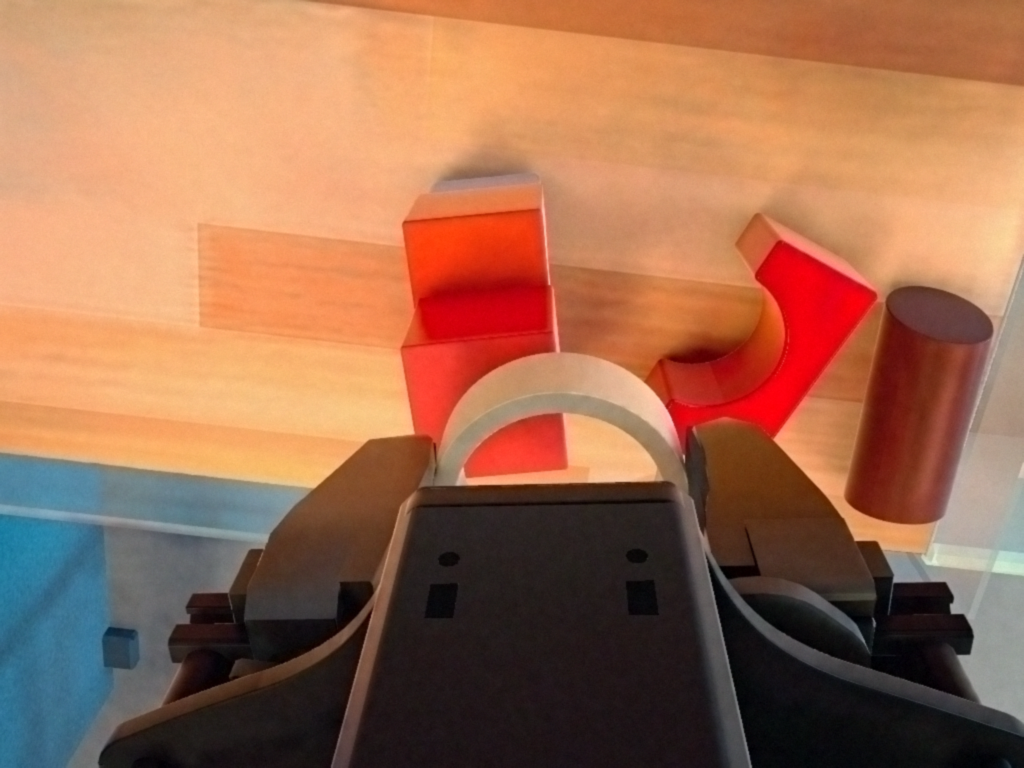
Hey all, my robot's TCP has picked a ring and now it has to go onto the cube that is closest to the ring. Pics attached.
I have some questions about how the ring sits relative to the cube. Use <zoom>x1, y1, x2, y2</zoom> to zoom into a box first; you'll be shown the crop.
<zoom>340, 200, 820, 680</zoom>
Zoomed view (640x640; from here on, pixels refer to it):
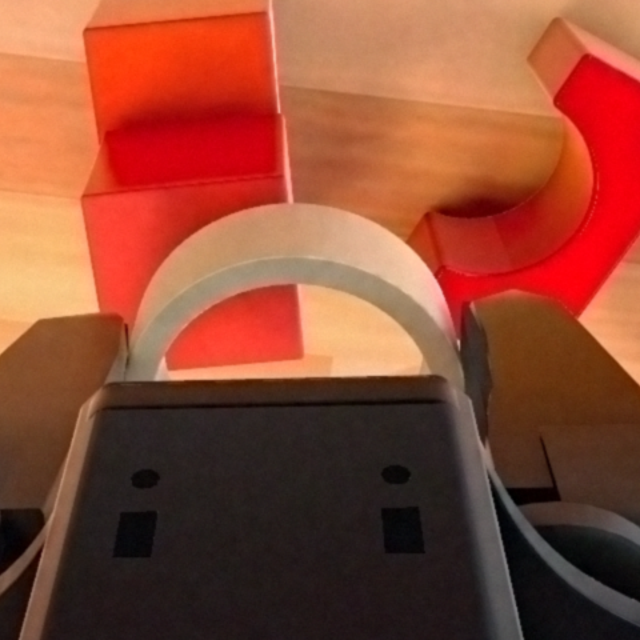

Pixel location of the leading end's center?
(292, 347)

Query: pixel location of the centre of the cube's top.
(194, 281)

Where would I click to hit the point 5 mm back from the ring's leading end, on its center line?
(292, 367)

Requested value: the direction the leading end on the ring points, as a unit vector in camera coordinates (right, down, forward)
[0.04, -0.43, 0.90]

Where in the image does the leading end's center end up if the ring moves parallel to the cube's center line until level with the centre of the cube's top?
(291, 279)

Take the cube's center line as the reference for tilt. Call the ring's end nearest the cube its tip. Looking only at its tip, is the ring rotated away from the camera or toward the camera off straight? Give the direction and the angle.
Toward the camera, 2°

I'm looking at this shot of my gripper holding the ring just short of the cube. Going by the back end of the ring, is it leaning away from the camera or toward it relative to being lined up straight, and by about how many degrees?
Away from the camera, 2°

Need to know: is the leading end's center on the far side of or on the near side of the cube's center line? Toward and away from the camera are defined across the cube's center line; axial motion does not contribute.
Near side

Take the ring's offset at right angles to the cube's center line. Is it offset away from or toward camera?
Toward

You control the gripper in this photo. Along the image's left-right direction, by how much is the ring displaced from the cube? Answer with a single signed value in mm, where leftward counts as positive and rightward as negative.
-13.9 mm

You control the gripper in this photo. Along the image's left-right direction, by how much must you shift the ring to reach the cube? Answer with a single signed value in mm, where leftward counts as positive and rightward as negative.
+13.9 mm
